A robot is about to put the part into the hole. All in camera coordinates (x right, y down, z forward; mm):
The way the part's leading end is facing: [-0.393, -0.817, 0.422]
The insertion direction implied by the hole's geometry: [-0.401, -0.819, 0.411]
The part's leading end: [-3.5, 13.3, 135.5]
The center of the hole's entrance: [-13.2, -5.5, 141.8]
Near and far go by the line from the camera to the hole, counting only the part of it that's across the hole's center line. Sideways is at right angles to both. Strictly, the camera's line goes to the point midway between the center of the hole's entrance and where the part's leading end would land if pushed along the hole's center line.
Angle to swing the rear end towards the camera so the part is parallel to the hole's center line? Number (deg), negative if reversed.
-1

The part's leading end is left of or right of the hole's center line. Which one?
right

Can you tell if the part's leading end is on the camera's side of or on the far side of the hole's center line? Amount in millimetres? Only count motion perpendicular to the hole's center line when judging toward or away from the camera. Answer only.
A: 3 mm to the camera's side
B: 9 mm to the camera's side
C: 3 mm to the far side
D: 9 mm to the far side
C
